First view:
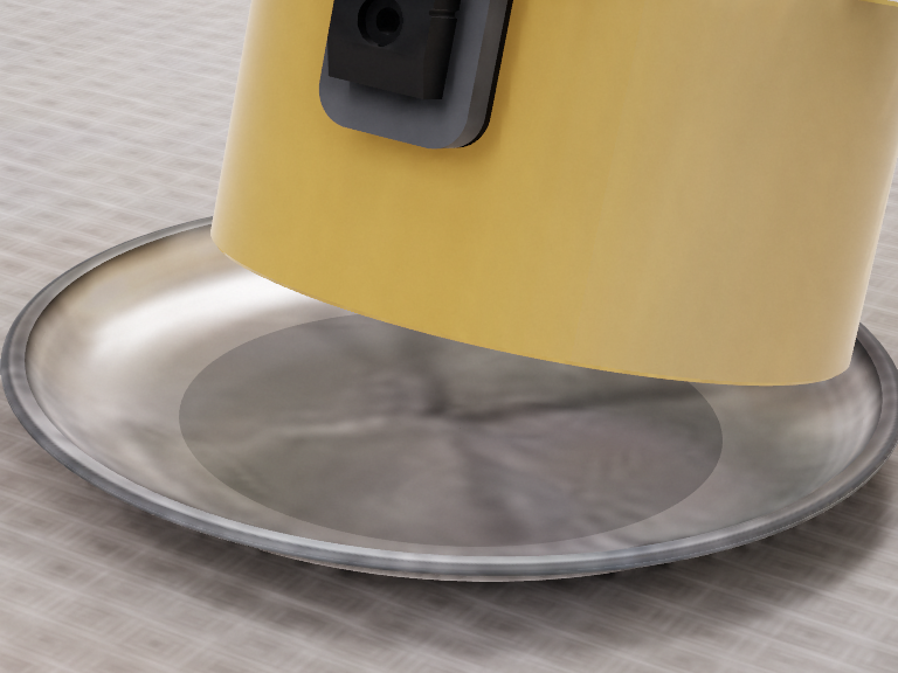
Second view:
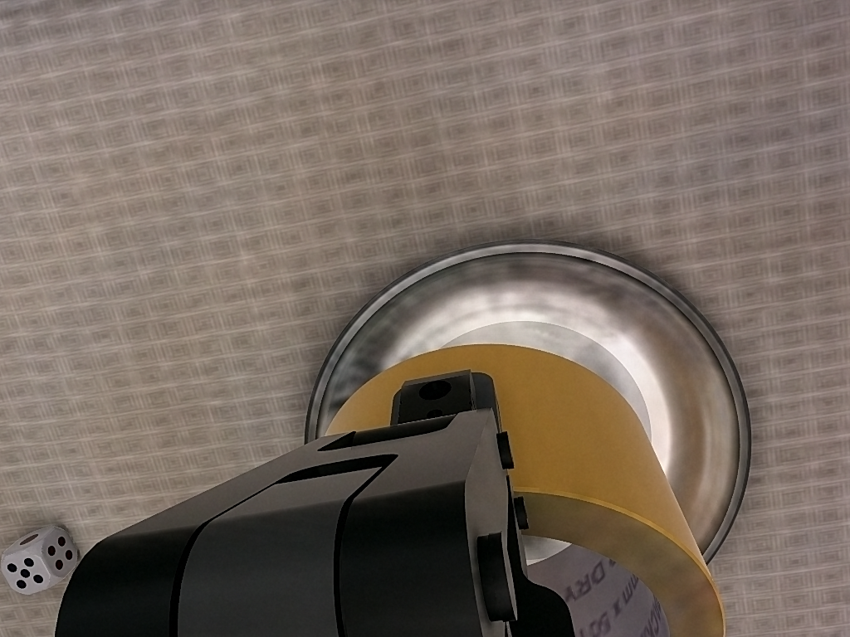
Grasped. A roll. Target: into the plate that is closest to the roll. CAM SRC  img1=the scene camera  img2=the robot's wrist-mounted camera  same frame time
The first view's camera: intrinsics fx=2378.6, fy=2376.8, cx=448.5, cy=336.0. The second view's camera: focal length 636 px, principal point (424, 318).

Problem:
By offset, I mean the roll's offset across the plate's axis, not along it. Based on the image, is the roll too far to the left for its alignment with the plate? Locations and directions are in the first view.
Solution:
No

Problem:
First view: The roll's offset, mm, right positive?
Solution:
10.8 mm

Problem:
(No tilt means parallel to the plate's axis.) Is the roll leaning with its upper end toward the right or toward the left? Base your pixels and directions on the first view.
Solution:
Its upper end is leaning toward the right.

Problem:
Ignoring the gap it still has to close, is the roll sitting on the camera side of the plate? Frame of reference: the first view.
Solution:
Yes

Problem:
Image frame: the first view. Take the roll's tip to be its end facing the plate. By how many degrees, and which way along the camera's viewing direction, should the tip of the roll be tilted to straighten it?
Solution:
12° away from the camera

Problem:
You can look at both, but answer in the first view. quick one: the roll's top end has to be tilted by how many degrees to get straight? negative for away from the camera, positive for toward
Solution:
+12°
